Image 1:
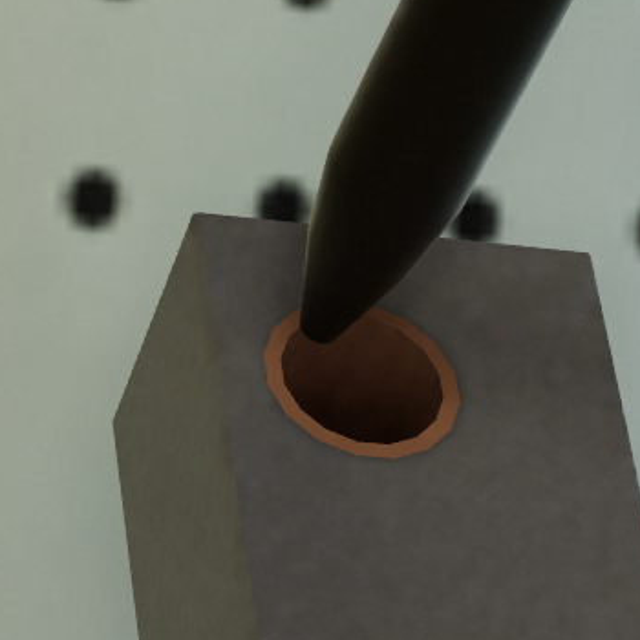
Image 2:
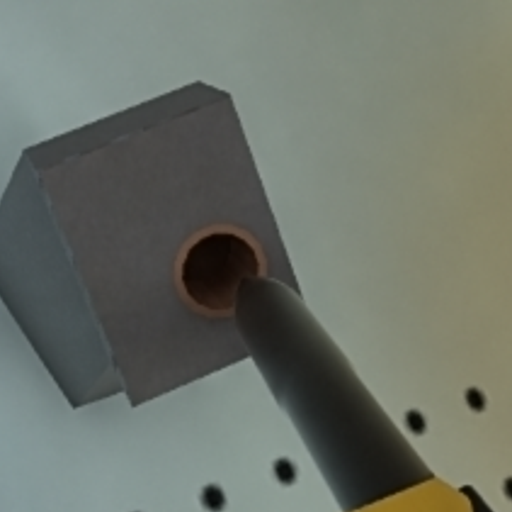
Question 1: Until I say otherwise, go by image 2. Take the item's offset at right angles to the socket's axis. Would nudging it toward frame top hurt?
No
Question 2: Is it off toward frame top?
No
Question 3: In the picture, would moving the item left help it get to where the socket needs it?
Yes
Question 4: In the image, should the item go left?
Yes
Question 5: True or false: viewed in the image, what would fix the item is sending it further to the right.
False
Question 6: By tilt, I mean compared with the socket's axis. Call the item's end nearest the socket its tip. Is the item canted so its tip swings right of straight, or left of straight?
Right
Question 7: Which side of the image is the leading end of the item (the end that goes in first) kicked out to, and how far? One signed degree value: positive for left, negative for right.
-3°
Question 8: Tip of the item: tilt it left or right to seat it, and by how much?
Left by 3°
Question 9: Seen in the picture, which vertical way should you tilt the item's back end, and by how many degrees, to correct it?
Up, 3°
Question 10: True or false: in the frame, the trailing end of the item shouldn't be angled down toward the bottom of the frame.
True
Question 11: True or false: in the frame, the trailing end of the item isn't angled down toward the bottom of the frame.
False
